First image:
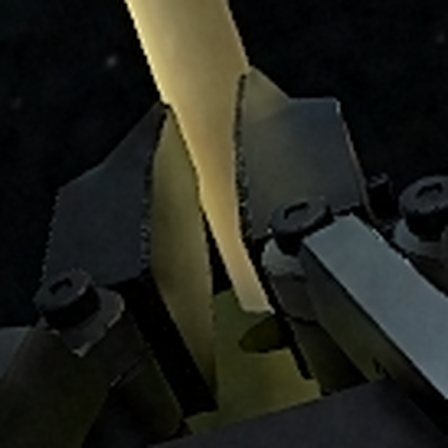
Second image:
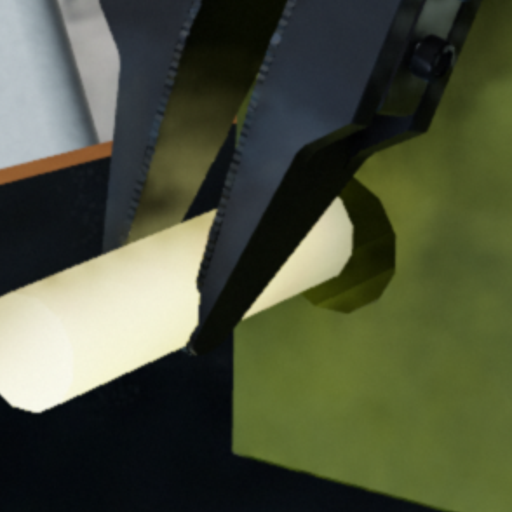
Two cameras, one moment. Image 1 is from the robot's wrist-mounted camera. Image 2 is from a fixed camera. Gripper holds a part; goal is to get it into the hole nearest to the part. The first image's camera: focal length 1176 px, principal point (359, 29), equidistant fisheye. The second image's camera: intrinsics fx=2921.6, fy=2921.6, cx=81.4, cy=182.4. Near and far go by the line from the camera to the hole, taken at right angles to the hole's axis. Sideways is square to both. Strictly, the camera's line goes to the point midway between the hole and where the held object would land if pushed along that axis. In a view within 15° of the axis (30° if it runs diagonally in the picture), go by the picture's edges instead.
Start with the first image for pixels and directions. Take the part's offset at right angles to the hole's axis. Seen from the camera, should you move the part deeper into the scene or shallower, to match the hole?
Deeper
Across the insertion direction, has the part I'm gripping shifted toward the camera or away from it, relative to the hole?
It has shifted toward the camera.
